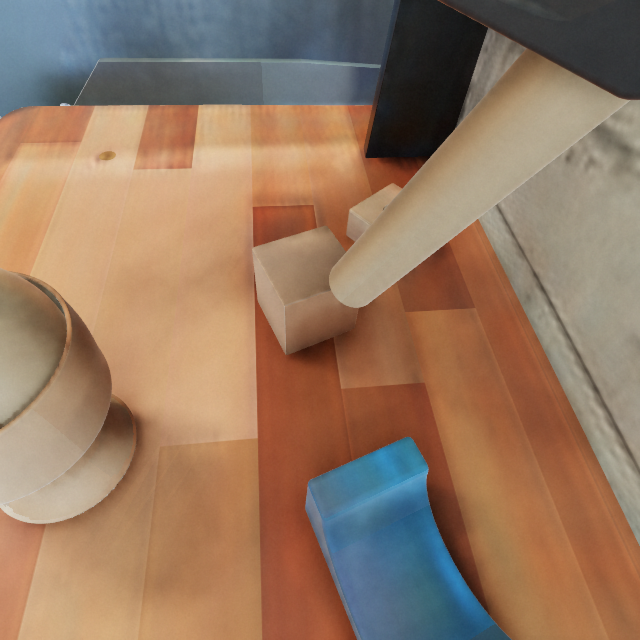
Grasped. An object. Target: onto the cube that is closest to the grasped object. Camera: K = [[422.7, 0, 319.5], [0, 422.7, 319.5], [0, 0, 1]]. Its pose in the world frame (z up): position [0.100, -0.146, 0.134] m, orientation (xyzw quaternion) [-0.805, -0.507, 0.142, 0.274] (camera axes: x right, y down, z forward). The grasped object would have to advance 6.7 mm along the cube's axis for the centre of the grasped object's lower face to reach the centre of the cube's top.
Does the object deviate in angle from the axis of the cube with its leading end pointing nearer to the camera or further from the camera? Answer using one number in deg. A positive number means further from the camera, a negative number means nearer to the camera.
14
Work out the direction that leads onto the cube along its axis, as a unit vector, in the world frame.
[0.00, 0.00, -1.00]
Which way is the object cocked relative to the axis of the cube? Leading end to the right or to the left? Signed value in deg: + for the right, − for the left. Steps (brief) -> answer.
Leading end at (351, 284)
50 mm back along its center line: (459, 188)
If it were straight, that would be at (378, 126)
The difference has a component of 84.0 px to the right
At about 4.92 px/mm, that's 84.0 / 4.92 = 17.1 mm
Its top leans asin(17.1 / 50) = 20° that way, so its leading end points to the left
So: -20
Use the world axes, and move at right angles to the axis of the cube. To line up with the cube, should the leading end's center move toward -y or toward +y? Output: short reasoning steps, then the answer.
Move to the right ≈ -14.8 mm, along [0.52, 0.85, 0.00]
Move further from the camera ≈ 13.8 mm, along [-0.85, 0.52, 0.00]
y: -14.8 × 0.85 + 13.8 × 0.52 = -5.4 mm
So: -y
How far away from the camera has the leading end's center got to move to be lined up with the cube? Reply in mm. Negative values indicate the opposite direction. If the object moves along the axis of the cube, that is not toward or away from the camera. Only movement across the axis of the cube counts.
13.8
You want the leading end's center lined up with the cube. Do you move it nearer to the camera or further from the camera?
Further
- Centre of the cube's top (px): (307, 262)
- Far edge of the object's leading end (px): (355, 262)
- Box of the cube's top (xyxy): [250, 223, 366, 306]
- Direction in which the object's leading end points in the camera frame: [-0.37, 0.31, 0.88]
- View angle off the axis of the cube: 44°
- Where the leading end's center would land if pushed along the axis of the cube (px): (349, 298)
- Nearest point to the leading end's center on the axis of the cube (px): (307, 247)
